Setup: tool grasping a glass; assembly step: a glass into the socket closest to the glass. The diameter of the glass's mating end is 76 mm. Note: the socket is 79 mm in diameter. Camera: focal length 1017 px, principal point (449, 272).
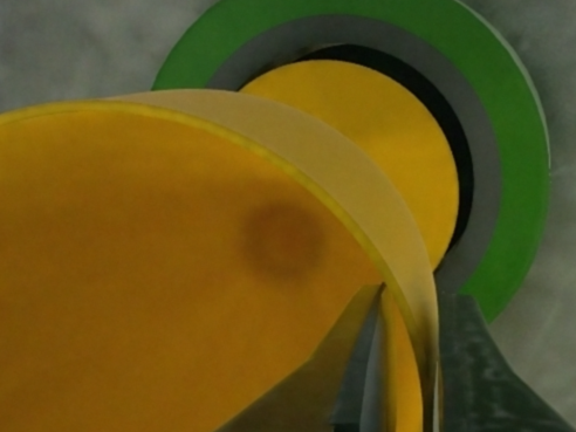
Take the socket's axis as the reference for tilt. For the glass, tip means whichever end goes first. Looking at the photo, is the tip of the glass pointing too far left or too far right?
It's pointing too far left.

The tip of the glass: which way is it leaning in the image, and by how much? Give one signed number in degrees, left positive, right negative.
2°

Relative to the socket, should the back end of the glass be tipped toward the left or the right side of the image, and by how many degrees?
Toward the left side, 2 degrees

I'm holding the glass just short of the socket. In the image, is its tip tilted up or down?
Up

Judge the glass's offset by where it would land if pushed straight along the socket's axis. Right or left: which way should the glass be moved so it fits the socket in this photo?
right

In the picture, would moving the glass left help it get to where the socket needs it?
No

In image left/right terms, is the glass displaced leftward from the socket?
Yes

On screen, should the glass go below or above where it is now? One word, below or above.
above

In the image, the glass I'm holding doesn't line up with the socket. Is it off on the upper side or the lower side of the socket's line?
lower
